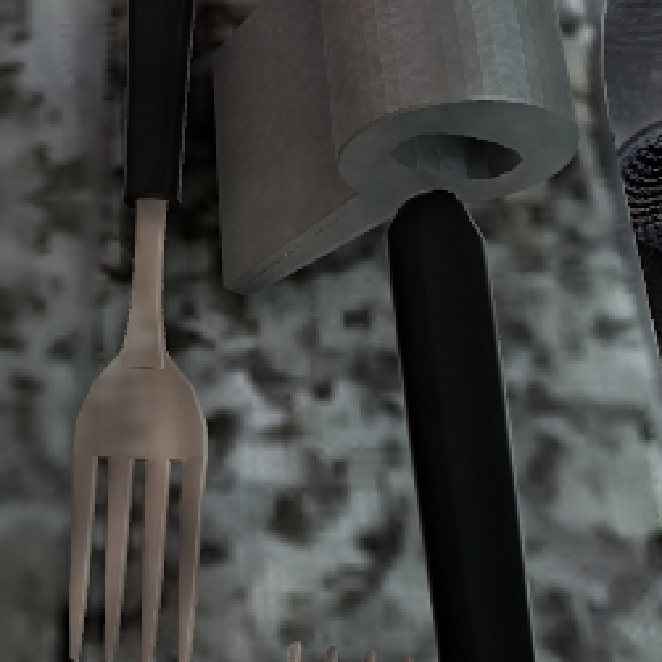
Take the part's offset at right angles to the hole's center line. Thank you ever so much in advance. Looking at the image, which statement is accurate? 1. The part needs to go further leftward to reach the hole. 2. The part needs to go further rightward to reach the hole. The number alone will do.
2
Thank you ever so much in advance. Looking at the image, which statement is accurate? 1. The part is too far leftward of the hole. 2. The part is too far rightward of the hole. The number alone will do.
1
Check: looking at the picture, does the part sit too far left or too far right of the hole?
Too far left
